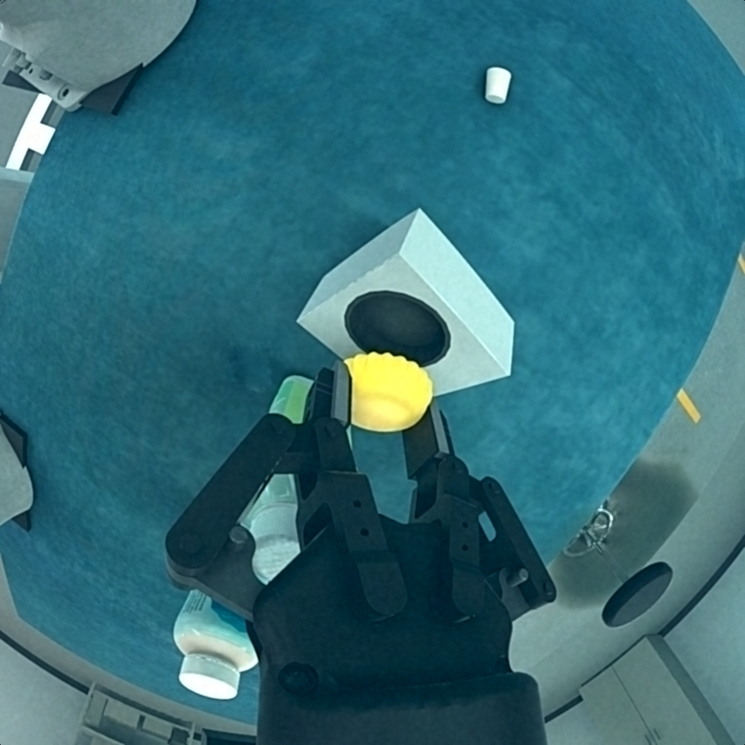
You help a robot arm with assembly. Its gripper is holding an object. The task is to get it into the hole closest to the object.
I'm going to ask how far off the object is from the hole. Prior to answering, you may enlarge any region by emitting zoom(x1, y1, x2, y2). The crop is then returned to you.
zoom(300, 280, 500, 480)
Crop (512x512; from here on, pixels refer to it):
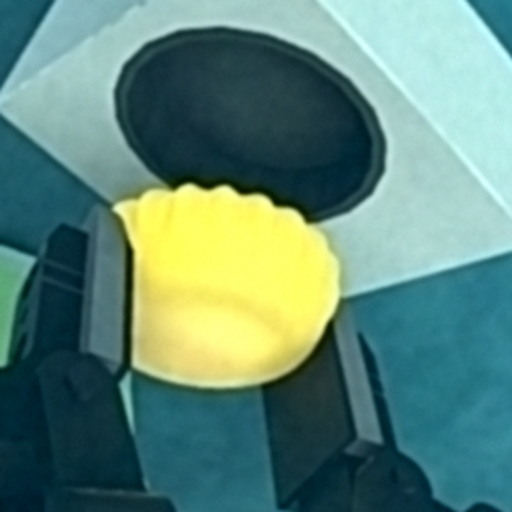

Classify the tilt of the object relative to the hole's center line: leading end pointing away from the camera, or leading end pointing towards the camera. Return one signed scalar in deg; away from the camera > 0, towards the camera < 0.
2

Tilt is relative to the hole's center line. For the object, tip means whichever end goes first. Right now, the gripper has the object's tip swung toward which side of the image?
Left

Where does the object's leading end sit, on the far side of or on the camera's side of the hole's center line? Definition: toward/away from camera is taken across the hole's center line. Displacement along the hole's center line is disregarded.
far side

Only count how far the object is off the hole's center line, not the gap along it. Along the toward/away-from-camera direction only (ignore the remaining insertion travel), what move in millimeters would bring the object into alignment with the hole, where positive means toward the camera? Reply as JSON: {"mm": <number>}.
{"mm": 11.2}

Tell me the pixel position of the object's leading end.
(212, 256)

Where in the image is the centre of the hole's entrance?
(246, 135)

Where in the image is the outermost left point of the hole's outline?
(126, 93)

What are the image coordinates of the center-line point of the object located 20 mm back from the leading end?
(200, 351)

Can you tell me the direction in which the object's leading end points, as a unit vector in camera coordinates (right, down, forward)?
[0.11, -0.81, 0.58]

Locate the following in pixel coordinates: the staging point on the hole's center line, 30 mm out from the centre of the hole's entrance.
(200, 264)

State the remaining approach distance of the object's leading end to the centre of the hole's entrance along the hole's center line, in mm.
20.4 mm

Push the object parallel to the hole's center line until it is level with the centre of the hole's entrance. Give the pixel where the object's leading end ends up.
(241, 173)
